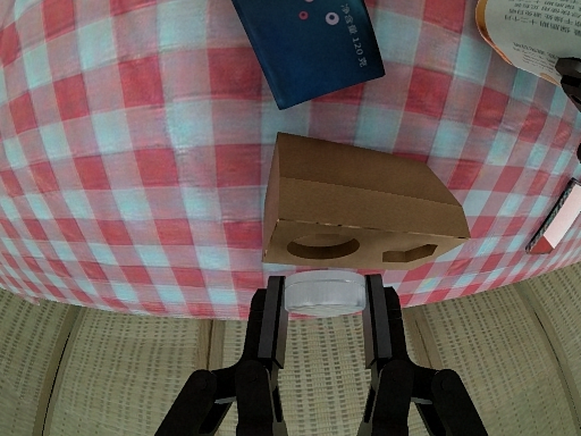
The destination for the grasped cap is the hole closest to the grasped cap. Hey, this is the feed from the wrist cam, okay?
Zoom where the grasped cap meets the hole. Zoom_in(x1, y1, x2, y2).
zoom_in(260, 150, 450, 340)
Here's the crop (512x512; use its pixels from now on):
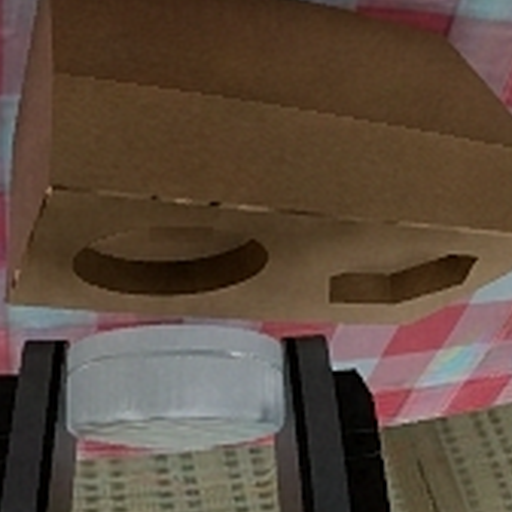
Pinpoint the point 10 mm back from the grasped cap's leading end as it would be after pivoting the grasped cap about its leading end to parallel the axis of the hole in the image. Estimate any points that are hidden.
(176, 414)
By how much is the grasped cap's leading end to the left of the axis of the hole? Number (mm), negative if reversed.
-0.3
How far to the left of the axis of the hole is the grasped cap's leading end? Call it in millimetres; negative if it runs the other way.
-0.3
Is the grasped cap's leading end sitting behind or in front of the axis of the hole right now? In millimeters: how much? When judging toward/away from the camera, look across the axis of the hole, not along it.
in front, 14.0 mm
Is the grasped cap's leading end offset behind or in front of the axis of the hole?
in front
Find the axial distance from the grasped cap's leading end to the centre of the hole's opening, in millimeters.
20.9 mm
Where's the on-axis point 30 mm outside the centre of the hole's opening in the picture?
(174, 420)
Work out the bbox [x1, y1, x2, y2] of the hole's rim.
[72, 226, 268, 295]
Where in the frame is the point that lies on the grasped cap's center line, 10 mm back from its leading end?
(175, 414)
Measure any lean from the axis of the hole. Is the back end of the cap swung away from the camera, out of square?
No
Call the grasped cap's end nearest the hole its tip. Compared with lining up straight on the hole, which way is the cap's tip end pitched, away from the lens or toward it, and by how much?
Away from the lens, 2°
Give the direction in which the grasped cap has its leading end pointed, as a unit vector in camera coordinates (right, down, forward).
[0.04, -0.88, 0.48]
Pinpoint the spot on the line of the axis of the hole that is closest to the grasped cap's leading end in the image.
(173, 372)
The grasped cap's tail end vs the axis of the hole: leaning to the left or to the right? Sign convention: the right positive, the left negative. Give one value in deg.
-1
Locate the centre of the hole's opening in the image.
(170, 265)
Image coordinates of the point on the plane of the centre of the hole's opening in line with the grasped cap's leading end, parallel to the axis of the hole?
(171, 238)
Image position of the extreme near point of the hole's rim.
(168, 226)
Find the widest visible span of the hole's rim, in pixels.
196 px
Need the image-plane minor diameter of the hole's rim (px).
69 px
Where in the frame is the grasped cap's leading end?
(175, 355)
